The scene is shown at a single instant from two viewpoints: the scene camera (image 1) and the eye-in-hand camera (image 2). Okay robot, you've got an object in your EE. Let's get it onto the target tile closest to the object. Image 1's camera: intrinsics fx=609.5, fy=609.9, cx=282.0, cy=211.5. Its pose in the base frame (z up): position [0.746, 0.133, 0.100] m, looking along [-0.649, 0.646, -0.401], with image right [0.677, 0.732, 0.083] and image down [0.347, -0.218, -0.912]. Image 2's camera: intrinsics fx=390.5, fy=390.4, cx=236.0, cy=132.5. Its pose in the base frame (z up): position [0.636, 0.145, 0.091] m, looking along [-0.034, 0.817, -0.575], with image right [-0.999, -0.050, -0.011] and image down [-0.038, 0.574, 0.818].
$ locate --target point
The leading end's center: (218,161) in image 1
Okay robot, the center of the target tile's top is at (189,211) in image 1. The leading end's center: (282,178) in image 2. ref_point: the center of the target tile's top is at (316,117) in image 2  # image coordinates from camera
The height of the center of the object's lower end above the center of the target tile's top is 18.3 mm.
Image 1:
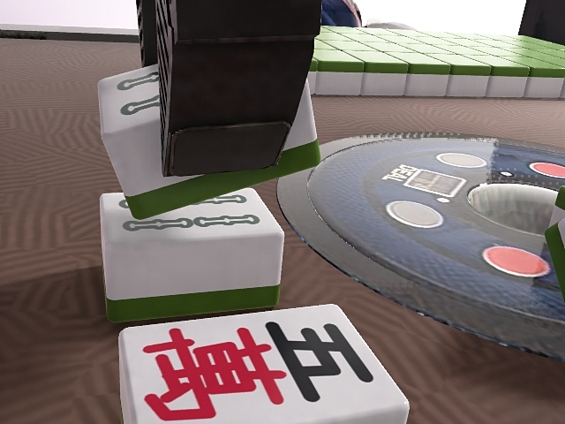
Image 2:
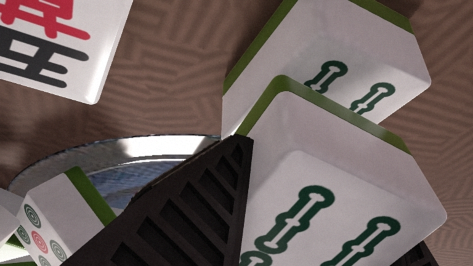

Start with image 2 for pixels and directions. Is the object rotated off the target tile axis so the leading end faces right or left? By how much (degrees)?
5° left
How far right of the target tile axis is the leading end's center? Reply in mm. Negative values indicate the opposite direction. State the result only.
-10.3
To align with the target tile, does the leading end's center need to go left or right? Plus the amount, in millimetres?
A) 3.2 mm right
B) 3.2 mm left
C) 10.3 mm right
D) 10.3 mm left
C
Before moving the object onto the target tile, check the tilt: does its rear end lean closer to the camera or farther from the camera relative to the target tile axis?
closer
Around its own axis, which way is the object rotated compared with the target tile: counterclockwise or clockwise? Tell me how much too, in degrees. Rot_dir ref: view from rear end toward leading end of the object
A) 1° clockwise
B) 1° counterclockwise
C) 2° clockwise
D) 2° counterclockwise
C
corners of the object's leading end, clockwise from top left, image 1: (125,157), (285,110), (324,166), (134,224)
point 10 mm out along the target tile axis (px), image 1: (189,179)
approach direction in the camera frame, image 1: [-0.08, 0.91, 0.40]
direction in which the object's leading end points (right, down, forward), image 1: [0.17, 0.79, 0.59]
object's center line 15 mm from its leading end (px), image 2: (289,225)
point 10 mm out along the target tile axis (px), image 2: (320,148)
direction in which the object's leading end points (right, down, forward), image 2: [-0.02, -0.58, 0.81]
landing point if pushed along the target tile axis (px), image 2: (278,120)
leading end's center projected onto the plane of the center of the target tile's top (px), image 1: (215,221)
